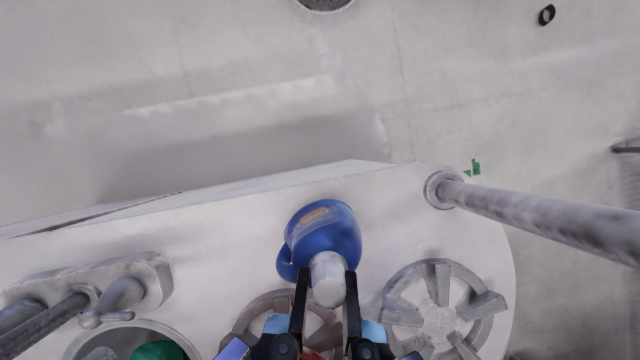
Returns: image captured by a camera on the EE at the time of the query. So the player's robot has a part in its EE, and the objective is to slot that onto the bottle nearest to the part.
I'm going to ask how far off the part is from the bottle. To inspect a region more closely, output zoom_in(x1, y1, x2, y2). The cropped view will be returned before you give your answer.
zoom_in(270, 230, 370, 330)
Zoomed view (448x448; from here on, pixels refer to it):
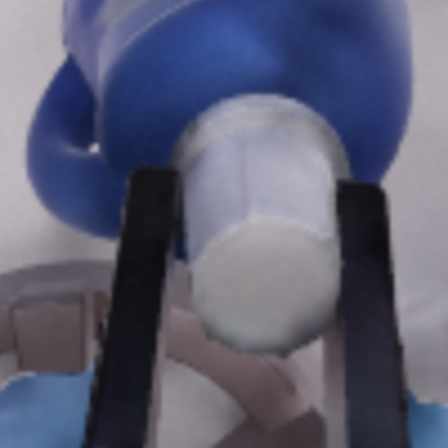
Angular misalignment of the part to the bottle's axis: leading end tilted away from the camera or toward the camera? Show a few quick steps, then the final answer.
If it were straight, the part would be seen about 27° from end-on
It's seen about 32° from end-on
Its tail end leans 32 - 27 = 5° away from the camera, so its leading end points toward the camera
Answer: toward
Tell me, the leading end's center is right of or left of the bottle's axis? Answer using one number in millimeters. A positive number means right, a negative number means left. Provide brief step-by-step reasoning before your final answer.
Leading end at [258, 176], bottle at [257, 164]
Gap along the axis ≈ 2.8 mm
Pushed straight on, it lands at [256, 167]
Its miss has a component of 1.6 px left
Scale that way ≈ 6.87 px/mm
Offset = 1.6 / 6.87 = 0.2 mm
Answer: -0.2
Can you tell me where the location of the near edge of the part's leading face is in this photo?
[244, 93]
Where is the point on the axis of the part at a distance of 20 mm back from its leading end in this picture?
[266, 268]
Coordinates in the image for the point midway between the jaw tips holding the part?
[254, 214]
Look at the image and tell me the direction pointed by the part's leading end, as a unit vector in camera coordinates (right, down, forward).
[-0.02, -0.19, 0.98]
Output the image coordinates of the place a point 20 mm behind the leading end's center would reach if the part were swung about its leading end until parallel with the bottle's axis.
[270, 255]
